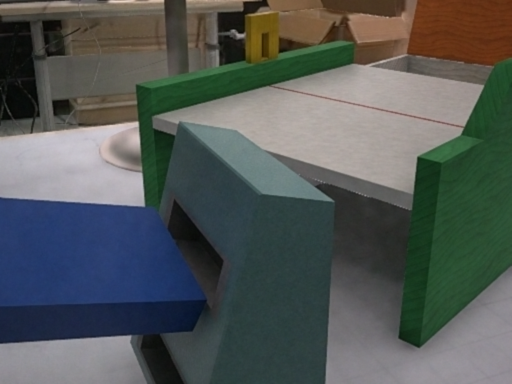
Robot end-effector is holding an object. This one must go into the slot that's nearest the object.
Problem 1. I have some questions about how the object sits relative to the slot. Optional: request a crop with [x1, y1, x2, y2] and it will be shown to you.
[0, 94, 290, 384]
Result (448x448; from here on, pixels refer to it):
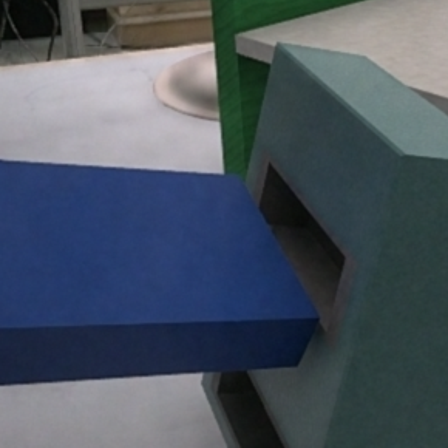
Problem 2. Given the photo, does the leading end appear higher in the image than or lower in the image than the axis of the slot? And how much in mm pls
lower, 6.0 mm
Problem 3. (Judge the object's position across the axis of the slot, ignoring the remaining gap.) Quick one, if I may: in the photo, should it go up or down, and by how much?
Up, 6.0 mm
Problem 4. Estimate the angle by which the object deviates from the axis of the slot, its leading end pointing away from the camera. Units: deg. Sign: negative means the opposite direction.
8
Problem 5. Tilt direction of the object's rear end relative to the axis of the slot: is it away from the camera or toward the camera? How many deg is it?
toward, 8 degrees
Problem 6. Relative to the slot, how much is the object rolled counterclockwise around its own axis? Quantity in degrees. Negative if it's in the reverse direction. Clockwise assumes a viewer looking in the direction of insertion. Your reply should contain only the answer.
-13
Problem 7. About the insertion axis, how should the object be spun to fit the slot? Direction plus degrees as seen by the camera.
CCW 13°
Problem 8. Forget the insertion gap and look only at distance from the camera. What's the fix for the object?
Move it toward the camera.
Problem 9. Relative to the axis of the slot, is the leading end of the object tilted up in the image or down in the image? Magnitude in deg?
up, 2 degrees
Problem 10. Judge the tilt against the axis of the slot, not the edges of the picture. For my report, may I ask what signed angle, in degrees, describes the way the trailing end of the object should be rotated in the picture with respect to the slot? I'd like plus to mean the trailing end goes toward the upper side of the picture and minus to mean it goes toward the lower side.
+2°
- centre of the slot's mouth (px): (295, 239)
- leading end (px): (267, 264)
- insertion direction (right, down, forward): [0.88, 0.10, 0.46]
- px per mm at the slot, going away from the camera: 1.7
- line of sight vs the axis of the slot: 68 degrees
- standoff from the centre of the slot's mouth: 5.3 mm
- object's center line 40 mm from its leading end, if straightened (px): (82, 255)
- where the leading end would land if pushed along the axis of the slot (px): (289, 265)
